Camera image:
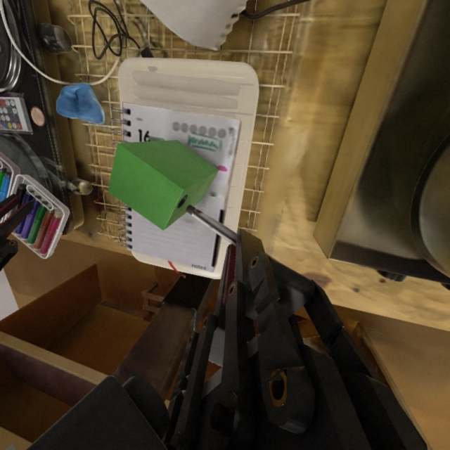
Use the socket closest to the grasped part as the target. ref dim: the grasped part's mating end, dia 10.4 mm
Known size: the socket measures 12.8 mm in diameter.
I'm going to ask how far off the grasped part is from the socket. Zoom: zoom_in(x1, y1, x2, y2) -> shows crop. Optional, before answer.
zoom_in(150, 160, 250, 260)
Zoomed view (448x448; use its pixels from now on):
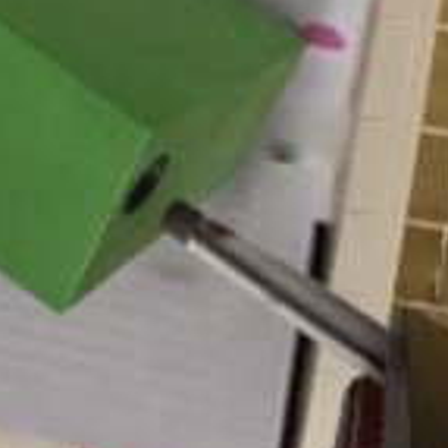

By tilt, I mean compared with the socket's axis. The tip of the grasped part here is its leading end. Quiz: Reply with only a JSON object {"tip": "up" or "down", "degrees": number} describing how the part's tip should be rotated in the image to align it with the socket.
{"tip": "up", "degrees": 1.6}

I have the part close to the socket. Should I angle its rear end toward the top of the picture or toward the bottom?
Bottom

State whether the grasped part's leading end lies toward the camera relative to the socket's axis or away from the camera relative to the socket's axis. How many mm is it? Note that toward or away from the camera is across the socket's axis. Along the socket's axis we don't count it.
Unclear from this view: somewhere between 1.0 mm away and 12.0 mm away. A closer look or another angle would help.

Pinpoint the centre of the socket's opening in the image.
(146, 185)

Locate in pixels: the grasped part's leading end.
(168, 212)

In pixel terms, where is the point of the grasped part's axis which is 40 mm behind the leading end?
(329, 319)

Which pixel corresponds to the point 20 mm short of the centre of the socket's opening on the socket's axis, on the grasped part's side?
(228, 243)

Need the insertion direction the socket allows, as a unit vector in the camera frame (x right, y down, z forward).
[-0.82, -0.58, -0.02]

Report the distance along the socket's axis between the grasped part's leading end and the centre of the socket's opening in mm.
5.5 mm

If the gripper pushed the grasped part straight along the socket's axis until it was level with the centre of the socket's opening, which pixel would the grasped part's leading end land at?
(147, 196)

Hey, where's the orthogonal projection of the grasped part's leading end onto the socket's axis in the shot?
(168, 201)
